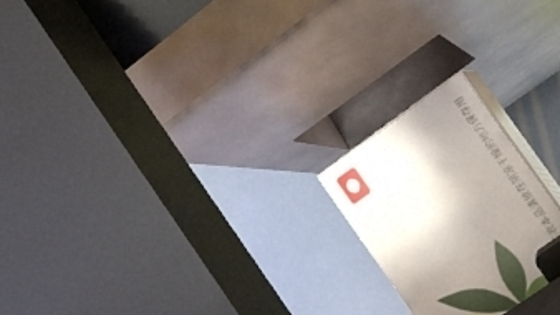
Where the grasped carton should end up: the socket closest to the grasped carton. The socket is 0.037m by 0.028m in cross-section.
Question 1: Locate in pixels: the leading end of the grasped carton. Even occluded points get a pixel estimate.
[400, 119]

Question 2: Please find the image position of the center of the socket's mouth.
[389, 97]

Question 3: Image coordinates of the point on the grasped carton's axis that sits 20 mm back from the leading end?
[455, 196]

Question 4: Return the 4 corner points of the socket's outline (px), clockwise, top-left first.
[291, 141], [438, 33], [476, 58], [348, 150]

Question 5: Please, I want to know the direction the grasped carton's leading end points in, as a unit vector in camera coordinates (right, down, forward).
[-0.58, -0.81, 0.06]

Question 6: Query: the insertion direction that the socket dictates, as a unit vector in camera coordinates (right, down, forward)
[-0.52, -0.81, 0.28]

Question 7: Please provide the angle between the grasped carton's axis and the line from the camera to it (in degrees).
87 deg

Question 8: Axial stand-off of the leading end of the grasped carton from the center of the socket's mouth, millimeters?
5.4 mm

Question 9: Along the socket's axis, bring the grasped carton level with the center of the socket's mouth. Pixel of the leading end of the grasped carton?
[387, 98]

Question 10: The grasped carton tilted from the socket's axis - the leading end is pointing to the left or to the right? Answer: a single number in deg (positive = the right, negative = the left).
-4

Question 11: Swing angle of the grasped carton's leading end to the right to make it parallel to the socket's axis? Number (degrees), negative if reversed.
4

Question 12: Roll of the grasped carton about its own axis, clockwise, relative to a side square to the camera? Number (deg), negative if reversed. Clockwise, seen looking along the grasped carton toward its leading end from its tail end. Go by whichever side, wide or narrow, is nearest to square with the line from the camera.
-11

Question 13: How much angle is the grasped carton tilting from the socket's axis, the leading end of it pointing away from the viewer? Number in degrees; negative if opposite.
-13

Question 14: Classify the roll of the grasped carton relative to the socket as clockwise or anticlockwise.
clockwise

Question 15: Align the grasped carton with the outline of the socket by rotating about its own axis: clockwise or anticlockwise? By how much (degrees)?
anticlockwise, 3 deg
